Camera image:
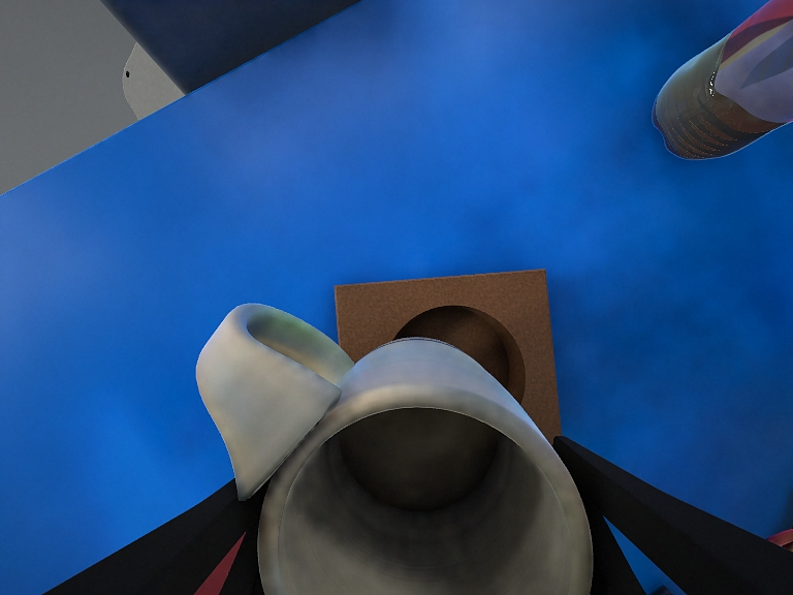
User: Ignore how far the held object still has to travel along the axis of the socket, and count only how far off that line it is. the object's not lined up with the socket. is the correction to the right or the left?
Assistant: to the right
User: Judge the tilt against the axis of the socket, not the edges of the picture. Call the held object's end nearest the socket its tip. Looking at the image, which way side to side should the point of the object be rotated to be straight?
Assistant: Left
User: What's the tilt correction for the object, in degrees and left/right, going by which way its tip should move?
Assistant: 5° left
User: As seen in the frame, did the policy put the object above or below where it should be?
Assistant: Below
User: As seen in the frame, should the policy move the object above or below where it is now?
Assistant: Above
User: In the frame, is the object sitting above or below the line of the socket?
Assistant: Below
